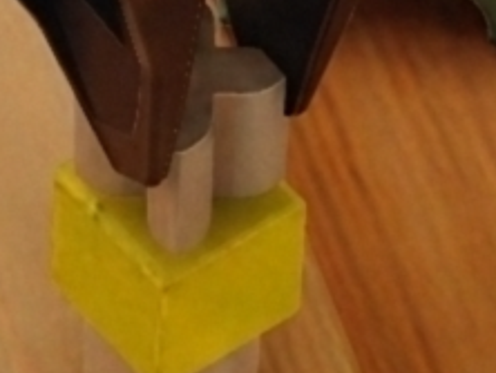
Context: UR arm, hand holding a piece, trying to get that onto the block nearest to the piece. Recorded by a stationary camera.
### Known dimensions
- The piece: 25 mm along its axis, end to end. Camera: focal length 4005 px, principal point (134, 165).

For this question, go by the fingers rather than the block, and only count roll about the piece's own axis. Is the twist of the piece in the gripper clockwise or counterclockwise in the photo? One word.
counterclockwise
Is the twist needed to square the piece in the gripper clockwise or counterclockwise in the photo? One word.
clockwise
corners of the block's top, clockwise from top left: (51, 166), (193, 85), (308, 200), (165, 285)
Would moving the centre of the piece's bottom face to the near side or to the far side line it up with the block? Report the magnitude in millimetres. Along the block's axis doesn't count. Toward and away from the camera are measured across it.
1 mm to the far side
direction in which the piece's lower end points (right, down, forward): [-0.01, 0.64, 0.77]
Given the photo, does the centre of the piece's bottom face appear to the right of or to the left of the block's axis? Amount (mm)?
0 mm
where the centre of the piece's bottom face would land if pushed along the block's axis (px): (179, 186)
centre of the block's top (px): (179, 183)
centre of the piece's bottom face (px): (179, 174)
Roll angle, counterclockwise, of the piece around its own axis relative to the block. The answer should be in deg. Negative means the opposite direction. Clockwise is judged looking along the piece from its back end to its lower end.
+7.0
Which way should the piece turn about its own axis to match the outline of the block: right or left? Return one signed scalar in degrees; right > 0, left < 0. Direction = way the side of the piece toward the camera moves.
-7.0
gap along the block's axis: 3 mm
